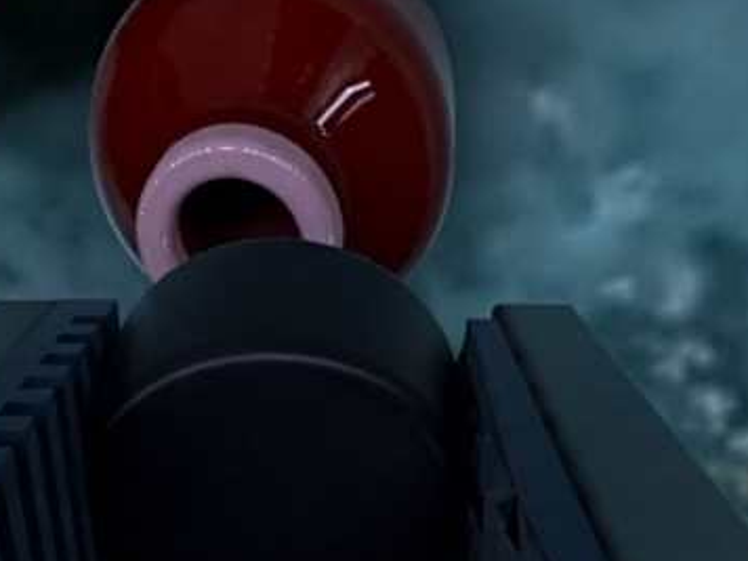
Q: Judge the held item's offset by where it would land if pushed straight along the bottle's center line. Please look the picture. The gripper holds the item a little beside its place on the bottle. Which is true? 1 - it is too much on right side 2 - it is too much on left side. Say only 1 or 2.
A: 1
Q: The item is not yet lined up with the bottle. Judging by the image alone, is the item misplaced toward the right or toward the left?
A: Toward the right
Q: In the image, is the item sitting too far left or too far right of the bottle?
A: Right
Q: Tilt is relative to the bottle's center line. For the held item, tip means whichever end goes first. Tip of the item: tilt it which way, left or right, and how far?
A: 4.7° to the right
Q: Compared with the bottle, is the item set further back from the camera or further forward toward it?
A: Further forward
